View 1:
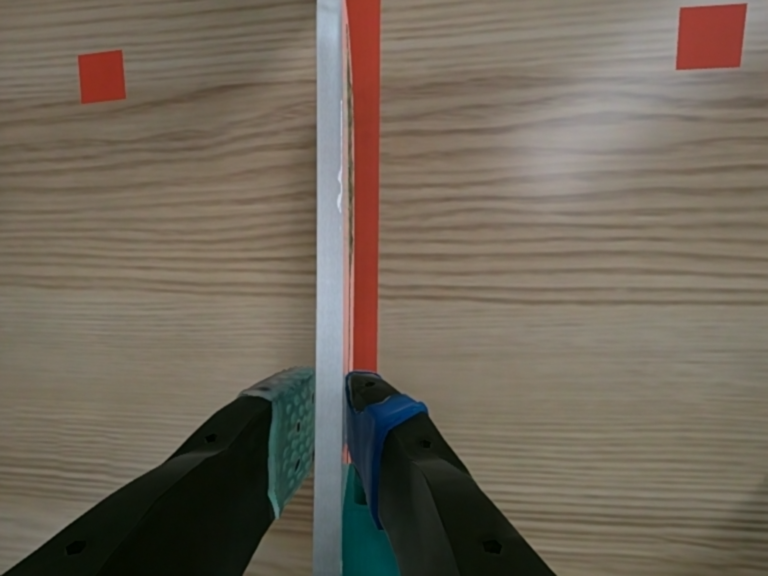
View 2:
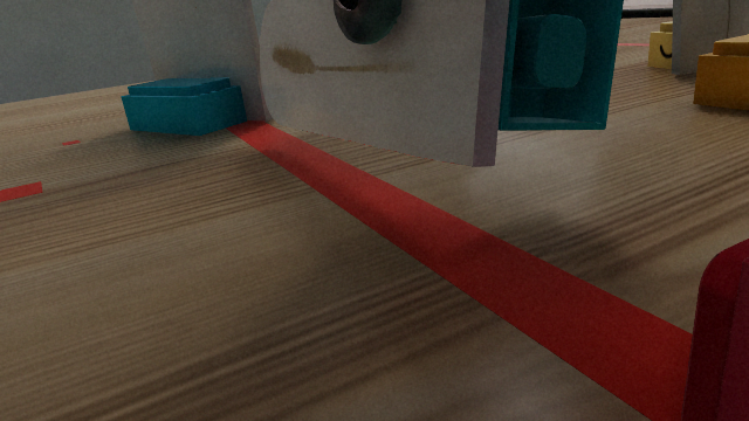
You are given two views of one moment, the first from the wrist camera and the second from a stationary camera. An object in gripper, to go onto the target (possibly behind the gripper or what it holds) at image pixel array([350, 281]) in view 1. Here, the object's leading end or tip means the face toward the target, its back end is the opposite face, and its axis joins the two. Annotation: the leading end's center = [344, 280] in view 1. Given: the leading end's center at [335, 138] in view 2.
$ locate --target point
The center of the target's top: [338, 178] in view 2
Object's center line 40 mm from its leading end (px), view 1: [334, 268]
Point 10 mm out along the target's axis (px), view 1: [343, 280]
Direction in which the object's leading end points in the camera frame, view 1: [-0.03, 0.05, 1.00]
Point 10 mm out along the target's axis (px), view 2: [334, 149]
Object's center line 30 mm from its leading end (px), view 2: [337, 41]
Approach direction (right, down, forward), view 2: [0.11, 0.92, 0.37]
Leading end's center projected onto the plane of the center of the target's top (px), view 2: [341, 177]
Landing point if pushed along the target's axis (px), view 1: [353, 280]
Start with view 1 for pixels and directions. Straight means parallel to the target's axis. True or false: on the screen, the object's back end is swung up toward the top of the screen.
True
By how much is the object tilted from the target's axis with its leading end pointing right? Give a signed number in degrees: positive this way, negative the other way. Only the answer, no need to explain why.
-11
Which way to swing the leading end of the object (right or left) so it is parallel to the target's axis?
Right
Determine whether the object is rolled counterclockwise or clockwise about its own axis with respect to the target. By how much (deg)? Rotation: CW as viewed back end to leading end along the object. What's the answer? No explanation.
Counterclockwise, 1°
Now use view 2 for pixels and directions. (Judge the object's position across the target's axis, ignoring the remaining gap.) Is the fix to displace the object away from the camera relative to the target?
No
